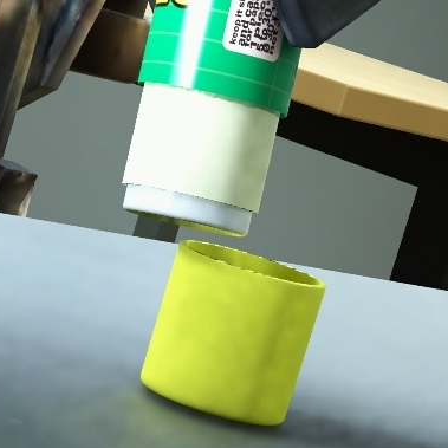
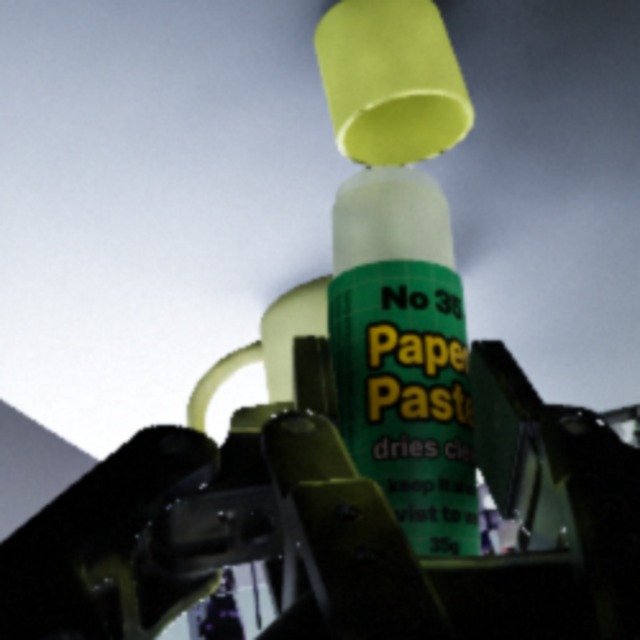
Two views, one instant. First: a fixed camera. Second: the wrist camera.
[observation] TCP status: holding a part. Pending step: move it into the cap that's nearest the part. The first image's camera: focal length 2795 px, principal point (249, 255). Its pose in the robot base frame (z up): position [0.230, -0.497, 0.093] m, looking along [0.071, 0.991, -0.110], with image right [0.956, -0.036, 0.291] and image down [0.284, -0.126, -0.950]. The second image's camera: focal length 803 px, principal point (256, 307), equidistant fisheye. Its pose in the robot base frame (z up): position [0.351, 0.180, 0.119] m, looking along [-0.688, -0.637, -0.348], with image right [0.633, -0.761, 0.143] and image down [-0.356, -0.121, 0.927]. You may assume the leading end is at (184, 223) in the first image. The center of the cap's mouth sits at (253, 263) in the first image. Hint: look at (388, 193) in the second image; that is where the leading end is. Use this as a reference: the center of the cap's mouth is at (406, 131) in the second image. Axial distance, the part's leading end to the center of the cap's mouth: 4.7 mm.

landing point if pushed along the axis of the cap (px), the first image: (177, 246)
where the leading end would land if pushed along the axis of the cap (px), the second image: (384, 175)
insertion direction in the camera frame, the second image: [-0.14, -0.93, 0.35]
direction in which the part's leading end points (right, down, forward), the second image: [0.02, -0.92, 0.40]
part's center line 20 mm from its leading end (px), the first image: (206, 123)
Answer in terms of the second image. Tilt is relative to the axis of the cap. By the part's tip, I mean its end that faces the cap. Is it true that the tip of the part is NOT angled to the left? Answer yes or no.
yes
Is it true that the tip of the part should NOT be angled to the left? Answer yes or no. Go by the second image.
no
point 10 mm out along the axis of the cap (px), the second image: (417, 171)
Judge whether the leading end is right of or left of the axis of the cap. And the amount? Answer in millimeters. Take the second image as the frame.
7.3 mm left
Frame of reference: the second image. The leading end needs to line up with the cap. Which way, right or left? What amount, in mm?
7.3 mm right
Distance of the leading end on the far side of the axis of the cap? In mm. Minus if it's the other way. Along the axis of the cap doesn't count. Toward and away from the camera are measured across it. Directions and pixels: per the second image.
17.5
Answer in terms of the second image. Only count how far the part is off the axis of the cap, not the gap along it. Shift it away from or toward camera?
Toward
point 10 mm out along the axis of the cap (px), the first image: (268, 215)
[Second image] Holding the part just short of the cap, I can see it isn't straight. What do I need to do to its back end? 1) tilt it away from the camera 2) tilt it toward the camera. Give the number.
1
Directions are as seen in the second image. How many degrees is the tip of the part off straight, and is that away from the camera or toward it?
5°, away from the camera
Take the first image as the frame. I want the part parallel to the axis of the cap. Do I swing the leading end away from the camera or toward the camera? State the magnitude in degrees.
9 deg away
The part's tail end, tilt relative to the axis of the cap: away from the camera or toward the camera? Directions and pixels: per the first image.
away
